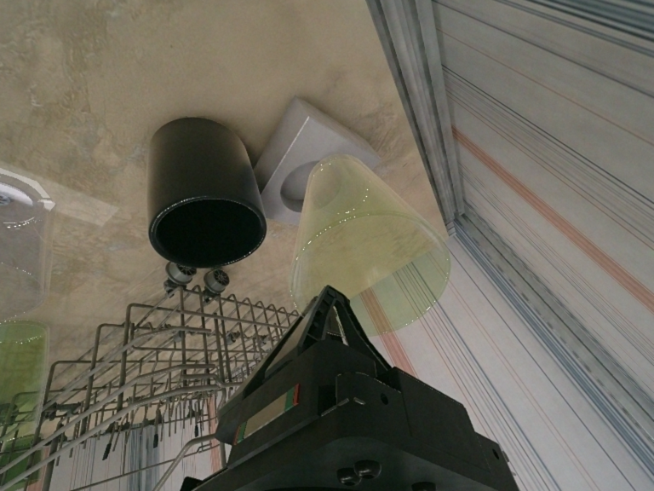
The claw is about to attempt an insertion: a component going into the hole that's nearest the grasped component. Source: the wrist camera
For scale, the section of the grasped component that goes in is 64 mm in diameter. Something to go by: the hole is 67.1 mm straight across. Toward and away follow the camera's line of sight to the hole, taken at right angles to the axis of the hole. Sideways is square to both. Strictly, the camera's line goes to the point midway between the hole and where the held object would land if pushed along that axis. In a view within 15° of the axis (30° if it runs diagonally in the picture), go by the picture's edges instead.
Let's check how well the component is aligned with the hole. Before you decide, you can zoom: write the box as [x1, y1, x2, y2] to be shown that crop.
[200, 10, 560, 370]
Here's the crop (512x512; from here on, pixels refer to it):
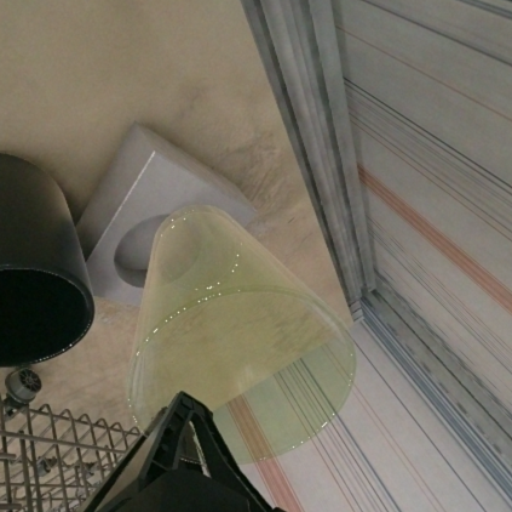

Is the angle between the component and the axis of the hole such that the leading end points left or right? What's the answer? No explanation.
right

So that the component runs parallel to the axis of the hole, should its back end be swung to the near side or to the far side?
far side

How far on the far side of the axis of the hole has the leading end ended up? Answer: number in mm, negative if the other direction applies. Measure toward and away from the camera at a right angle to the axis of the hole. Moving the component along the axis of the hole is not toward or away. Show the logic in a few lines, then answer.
Leading end at [197, 250], hole at [159, 254]
Gap along the axis ≈ 22.1 mm
Pushed straight in, it lands at [185, 230]
Its miss has a component of 7.3 px to the near side
Scale that way ≈ 1.03 px/mm
Offset = 7.3 / 1.03 = 7.1 mm
=> -7.1

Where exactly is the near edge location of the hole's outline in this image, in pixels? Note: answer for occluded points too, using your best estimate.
[139, 222]

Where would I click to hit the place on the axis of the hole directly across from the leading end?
[169, 275]
